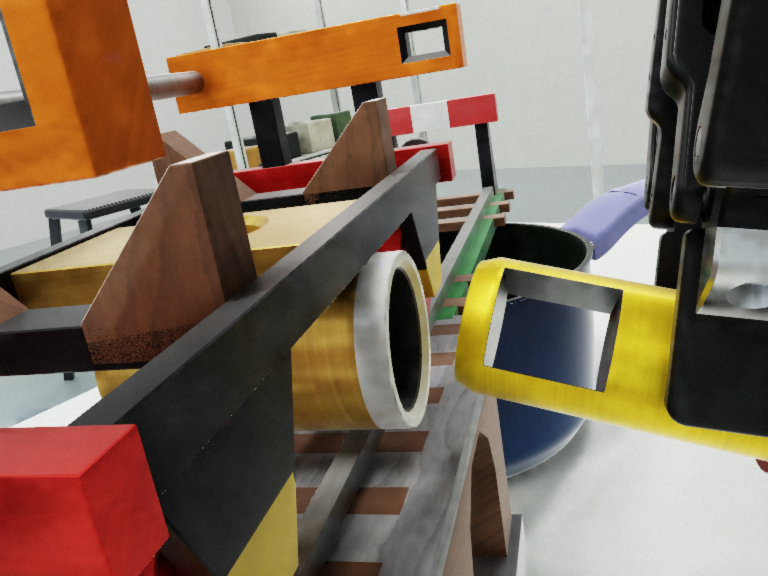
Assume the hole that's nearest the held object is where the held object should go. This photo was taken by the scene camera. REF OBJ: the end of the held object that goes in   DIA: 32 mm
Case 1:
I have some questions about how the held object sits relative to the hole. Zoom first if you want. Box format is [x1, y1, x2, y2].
[338, 120, 768, 550]
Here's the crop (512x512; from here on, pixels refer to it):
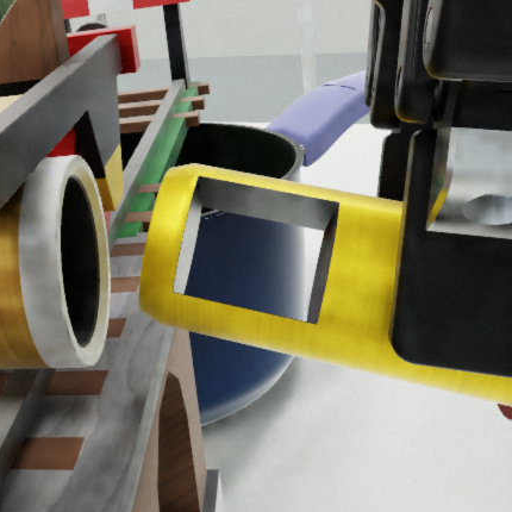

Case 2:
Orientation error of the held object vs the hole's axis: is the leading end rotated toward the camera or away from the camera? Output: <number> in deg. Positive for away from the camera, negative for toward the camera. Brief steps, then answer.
If it were straight, the held object would be seen about 81° from end-on
It's seen about 83° from end-on
Its tail end leans 83 - 81 = 2° away from the camera, so its leading end points toward the camera
Final answer: -2

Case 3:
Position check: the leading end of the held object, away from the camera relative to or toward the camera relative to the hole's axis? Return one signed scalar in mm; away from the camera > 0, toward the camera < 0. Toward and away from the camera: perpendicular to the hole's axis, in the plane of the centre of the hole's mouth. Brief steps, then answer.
Leading end at (155, 239), hole at (85, 258)
Gap along the axis ≈ 13.3 mm
Pushed straight in, it lands at (90, 242)
Its miss has a component of 6.0 px away from the camera
Scale that way ≈ 1.19 px/mm
Offset = 6.0 / 1.19 = 5.0 mm
Final answer: +5.0

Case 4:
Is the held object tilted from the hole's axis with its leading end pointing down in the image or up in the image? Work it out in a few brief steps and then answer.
Leading end at (155, 239)
30 mm back along its center line: (312, 271)
If it were straight, that would be at (315, 231)
The difference has a component of 40.9 px down in the image
At about 5.36 px/mm, that's 40.9 / 5.36 = 7.6 mm
Its tail end leans asin(7.6 / 30) = 15° that way, so its leading end points up in the image
Final answer: up

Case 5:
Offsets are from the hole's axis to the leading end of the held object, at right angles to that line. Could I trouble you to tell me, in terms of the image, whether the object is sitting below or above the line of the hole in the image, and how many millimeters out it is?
Above, 3.2 mm

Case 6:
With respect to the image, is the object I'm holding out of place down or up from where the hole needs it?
up
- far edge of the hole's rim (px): (104, 257)
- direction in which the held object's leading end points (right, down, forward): [-0.95, -0.19, 0.24]
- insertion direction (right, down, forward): [-0.96, 0.06, 0.27]
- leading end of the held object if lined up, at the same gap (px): (152, 255)
